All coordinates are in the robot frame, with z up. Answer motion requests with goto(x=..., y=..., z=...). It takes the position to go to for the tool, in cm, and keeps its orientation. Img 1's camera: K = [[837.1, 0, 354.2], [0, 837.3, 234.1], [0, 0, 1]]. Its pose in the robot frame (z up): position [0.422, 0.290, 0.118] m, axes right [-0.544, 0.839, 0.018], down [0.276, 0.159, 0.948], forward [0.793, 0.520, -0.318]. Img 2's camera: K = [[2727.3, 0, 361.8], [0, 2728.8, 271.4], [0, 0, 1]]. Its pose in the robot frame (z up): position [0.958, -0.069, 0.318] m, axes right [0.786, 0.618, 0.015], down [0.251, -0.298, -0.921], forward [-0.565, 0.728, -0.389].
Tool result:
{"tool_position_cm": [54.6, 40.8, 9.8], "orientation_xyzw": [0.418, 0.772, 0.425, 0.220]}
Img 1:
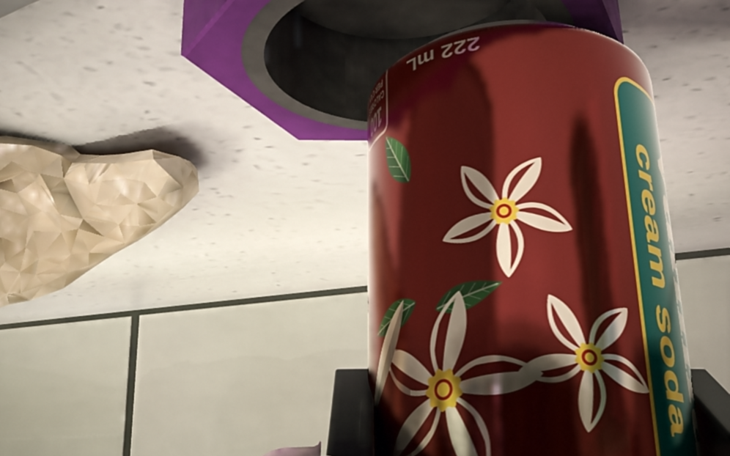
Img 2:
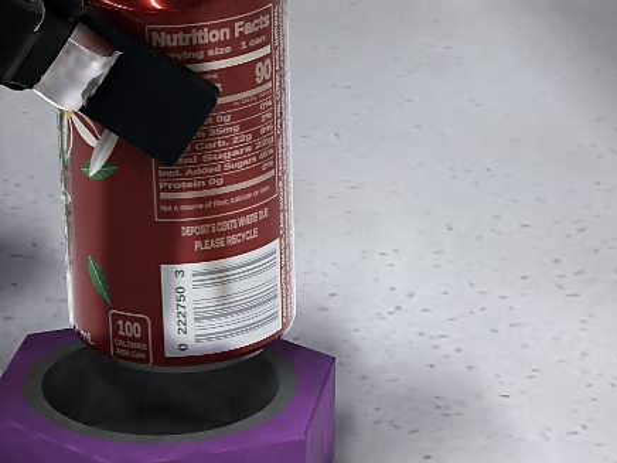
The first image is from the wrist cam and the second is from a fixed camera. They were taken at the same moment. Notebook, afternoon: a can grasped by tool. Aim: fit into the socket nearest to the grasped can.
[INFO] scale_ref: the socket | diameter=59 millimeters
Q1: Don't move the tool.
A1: goto(x=54.6, y=40.8, z=9.8)
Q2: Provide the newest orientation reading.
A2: [0.418, 0.772, 0.425, 0.220]
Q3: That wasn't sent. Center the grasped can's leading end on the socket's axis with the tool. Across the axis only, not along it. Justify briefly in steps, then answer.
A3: Now at [54.6, 40.8, 9.8]
Move by [0.9, -1.9, 0.0]
x: 54.6 + 0.9 = 55.5
y: 40.8 - 1.9 = 38.9
z: 9.8 + 0.0 = 9.8
Answer: goto(x=55.5, y=38.9, z=9.8)
